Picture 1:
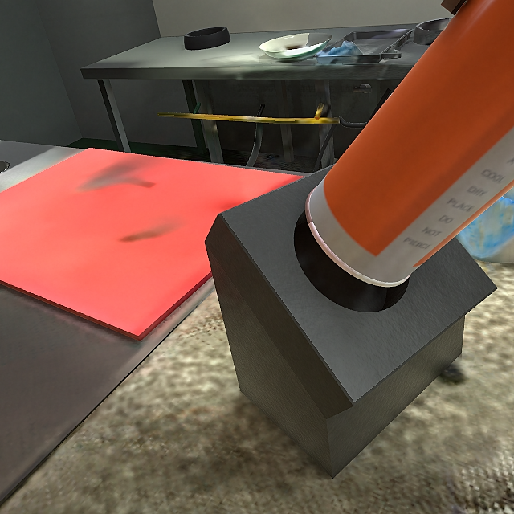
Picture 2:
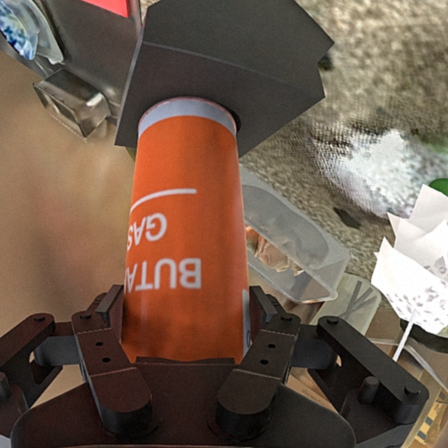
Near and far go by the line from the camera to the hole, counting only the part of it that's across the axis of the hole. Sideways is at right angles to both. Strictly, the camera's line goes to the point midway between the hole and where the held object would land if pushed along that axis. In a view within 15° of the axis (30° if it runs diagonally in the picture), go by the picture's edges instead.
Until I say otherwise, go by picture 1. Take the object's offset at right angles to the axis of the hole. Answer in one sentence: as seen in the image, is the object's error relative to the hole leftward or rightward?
Its error is leftward.
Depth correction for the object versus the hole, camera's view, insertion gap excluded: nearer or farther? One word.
nearer
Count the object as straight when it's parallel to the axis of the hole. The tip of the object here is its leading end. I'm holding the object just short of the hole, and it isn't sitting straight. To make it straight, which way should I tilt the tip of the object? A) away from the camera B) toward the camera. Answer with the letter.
A
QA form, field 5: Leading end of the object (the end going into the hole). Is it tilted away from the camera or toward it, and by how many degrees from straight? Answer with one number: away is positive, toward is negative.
-14°
